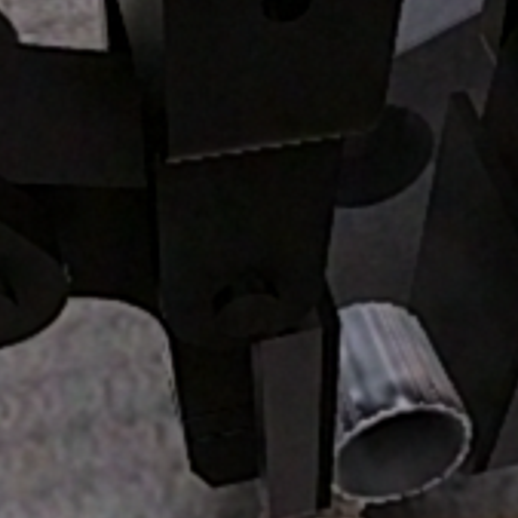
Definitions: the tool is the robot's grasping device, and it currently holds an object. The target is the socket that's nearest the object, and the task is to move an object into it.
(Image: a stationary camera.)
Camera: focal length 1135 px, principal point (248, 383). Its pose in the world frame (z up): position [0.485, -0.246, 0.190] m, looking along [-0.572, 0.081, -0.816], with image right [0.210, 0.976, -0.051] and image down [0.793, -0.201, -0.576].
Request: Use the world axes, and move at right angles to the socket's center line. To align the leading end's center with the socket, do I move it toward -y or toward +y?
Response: +y
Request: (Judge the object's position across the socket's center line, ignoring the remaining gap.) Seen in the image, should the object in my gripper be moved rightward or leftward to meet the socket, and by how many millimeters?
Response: Rightward, 9.2 mm
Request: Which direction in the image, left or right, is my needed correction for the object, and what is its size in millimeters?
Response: Right, 9.2 mm
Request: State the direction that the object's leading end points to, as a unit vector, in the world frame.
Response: [-0.99, -0.02, -0.11]
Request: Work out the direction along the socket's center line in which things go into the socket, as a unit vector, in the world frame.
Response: [-1.00, 0.00, 0.00]
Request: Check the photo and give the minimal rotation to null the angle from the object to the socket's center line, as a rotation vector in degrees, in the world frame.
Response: [0, 6, -1]
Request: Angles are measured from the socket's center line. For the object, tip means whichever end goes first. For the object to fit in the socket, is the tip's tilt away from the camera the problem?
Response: Yes
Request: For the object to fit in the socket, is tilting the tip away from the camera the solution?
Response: No
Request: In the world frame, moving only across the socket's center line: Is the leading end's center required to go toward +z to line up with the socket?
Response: Yes
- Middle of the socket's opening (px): (368, 159)
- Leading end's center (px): (355, 348)
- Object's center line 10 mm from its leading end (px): (382, 414)
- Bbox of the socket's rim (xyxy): [302, 104, 434, 208]
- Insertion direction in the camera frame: [-0.21, -0.79, 0.57]
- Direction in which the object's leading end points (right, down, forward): [-0.23, -0.72, 0.66]
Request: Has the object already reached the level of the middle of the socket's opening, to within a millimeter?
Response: No
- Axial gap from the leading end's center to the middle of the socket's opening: 26.9 mm
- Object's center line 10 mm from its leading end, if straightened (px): (379, 421)
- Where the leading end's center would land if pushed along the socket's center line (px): (298, 182)
